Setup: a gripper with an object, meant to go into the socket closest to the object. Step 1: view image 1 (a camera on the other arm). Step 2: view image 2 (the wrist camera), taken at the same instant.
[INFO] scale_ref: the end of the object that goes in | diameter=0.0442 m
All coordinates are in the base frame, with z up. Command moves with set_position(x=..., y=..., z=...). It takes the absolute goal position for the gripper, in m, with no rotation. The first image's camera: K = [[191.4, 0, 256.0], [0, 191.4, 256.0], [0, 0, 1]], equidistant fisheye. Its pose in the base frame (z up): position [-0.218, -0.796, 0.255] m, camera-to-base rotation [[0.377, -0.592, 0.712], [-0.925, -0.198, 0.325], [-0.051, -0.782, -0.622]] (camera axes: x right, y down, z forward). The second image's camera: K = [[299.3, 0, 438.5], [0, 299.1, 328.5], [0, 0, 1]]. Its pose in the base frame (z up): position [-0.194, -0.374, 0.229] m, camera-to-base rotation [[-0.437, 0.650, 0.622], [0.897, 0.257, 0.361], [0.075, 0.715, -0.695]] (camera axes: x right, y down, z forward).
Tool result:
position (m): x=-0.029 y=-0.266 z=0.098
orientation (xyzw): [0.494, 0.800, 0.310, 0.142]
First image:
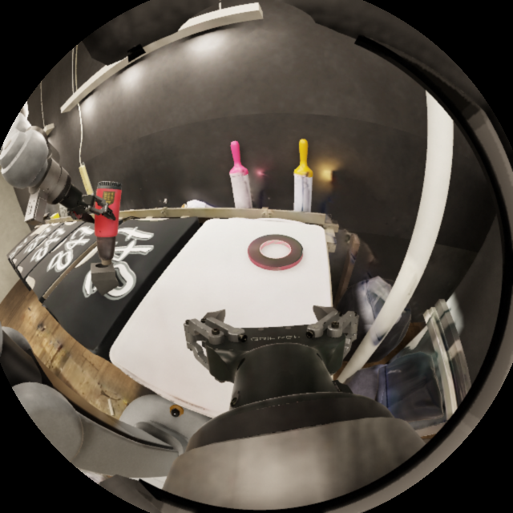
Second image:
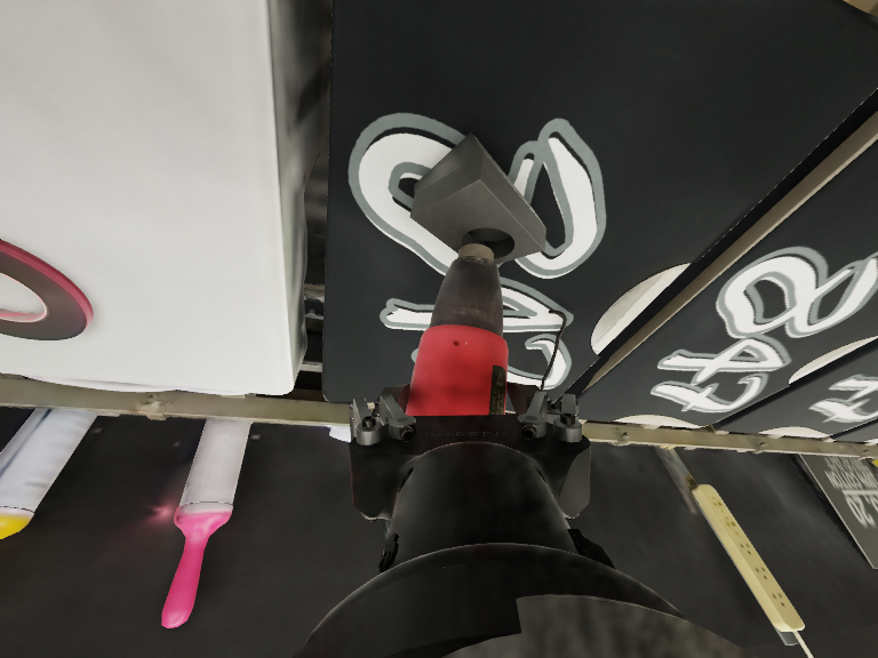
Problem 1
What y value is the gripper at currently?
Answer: -0.266
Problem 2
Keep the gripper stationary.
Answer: set_position(x=-0.029, y=-0.266, z=0.098)
